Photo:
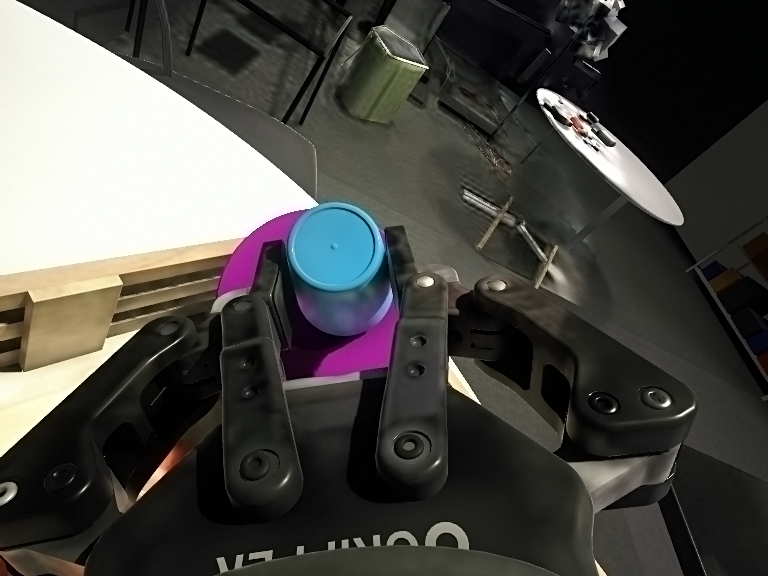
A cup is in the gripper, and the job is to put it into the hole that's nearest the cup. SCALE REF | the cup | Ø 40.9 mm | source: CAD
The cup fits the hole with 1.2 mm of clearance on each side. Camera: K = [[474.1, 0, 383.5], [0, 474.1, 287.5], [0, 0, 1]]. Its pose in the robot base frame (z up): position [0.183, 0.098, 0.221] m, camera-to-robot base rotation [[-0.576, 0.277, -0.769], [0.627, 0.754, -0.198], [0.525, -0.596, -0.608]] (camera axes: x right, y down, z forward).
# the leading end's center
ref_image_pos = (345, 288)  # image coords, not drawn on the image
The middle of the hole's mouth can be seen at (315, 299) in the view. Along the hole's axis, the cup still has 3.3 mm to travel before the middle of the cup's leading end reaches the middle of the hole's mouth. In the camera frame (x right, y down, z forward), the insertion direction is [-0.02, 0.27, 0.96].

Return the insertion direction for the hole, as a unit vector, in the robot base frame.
[-0.65, 0.00, -0.76]
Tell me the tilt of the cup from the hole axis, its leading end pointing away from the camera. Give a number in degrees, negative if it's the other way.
1
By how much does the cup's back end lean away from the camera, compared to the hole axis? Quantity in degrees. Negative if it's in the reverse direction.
-1
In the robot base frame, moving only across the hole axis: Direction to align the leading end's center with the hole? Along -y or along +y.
-y
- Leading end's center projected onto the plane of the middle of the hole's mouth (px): (345, 290)
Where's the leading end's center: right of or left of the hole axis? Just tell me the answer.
Right
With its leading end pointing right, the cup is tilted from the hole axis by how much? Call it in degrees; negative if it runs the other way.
1
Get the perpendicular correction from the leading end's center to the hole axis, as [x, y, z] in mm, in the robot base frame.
[9.3, -4.6, -8.1]
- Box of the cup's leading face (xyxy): [296, 242, 393, 336]
